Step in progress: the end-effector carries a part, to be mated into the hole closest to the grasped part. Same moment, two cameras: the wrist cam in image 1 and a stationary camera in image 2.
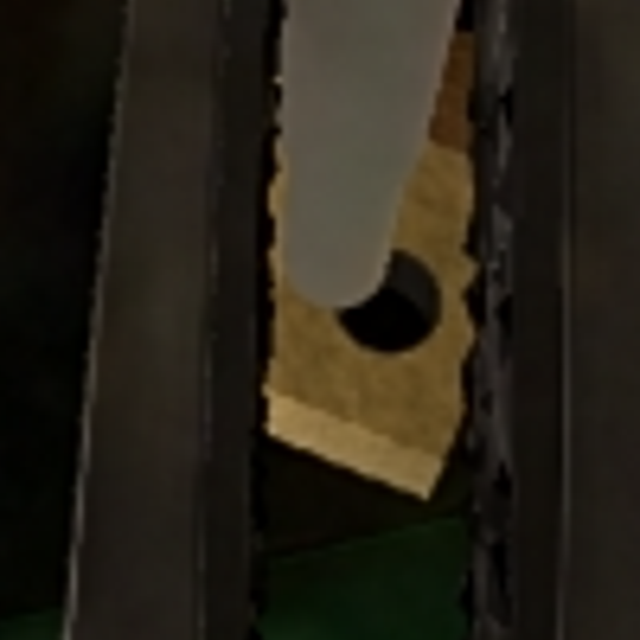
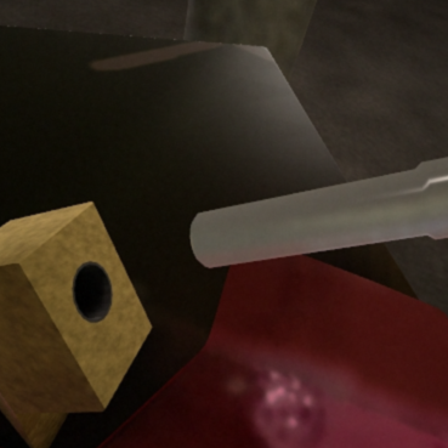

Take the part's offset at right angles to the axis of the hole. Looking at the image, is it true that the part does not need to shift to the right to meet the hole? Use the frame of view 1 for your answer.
No
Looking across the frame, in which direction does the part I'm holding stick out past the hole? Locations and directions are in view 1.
To the left.
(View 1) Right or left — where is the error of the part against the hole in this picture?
Left
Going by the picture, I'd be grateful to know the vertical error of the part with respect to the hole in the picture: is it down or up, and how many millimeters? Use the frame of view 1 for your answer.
Down, 2 mm
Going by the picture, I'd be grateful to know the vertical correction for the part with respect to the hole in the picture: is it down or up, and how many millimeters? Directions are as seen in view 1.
Up, 2 mm
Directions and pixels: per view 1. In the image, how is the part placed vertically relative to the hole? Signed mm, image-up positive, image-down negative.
-2 mm
